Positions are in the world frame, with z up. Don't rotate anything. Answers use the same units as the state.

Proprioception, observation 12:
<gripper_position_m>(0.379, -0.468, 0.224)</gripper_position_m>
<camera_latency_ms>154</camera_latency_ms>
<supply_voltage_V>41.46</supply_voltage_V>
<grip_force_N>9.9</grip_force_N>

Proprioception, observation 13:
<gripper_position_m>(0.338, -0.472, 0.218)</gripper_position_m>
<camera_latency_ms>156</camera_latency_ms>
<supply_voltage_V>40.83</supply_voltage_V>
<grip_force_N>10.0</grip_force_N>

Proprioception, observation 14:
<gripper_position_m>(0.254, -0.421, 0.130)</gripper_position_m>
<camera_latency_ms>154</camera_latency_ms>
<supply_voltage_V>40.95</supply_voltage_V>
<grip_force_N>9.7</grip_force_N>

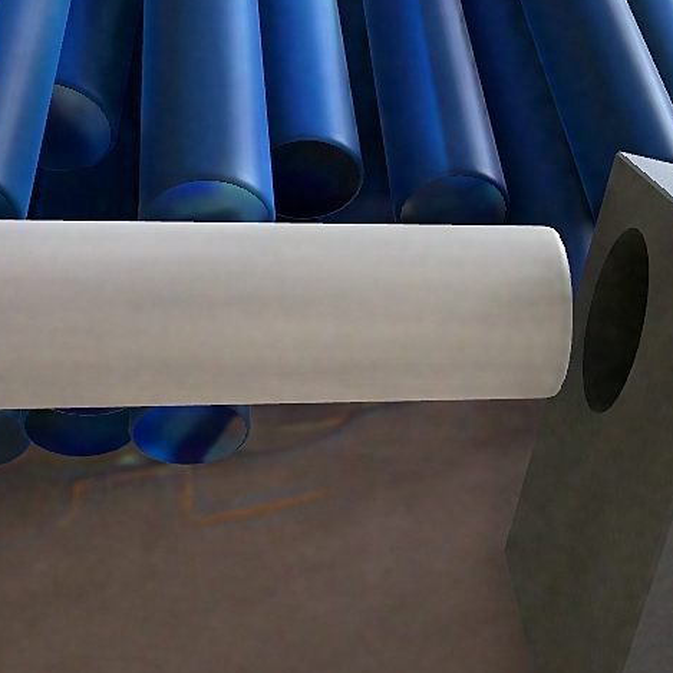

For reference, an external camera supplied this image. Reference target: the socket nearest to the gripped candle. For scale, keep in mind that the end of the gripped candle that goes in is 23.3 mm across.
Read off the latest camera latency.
154 ms
